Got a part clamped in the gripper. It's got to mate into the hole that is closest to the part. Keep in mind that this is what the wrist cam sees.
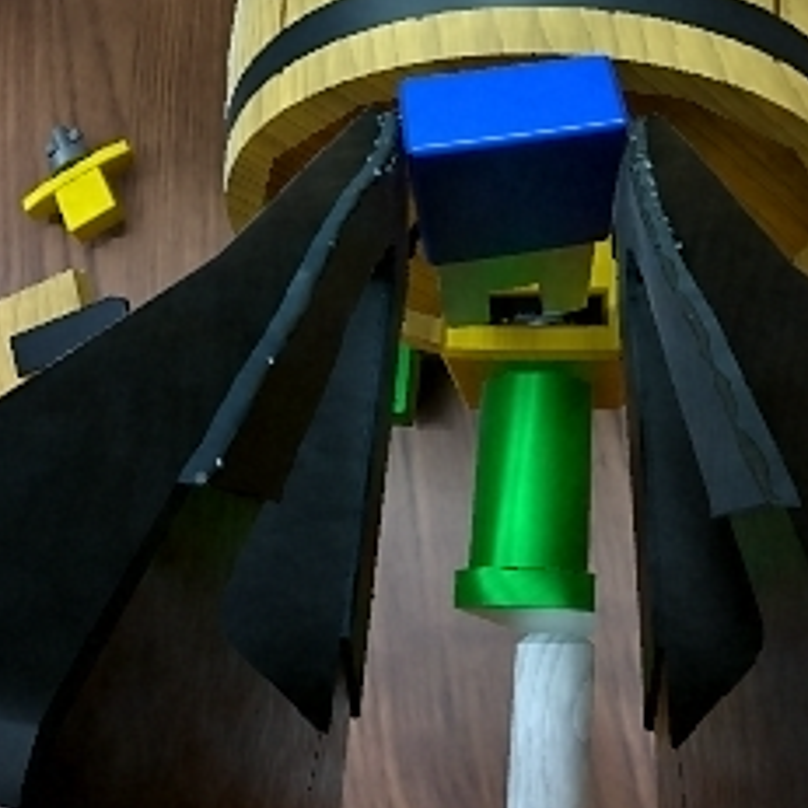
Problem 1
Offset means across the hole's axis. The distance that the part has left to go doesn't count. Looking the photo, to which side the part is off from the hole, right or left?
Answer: Left
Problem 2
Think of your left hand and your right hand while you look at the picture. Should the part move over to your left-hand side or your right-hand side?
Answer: It should move over to the right-hand side.
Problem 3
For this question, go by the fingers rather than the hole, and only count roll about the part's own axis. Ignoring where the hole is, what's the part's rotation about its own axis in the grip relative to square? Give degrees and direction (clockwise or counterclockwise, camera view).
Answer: 11° counterclockwise
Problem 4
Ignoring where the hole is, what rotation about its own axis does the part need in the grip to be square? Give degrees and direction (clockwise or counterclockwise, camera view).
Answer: 11° clockwise
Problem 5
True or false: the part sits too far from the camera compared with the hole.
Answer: False
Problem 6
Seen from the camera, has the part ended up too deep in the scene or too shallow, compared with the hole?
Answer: Too shallow
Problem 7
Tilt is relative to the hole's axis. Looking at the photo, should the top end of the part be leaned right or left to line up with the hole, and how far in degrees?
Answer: Left, 5°
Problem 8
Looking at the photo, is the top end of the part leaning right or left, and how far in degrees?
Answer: Right, 5°
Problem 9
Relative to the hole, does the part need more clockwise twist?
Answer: Yes.
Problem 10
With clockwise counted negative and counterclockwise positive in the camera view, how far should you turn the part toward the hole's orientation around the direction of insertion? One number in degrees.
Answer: -12°
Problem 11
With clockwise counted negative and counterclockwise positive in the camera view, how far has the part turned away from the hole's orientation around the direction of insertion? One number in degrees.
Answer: +12°
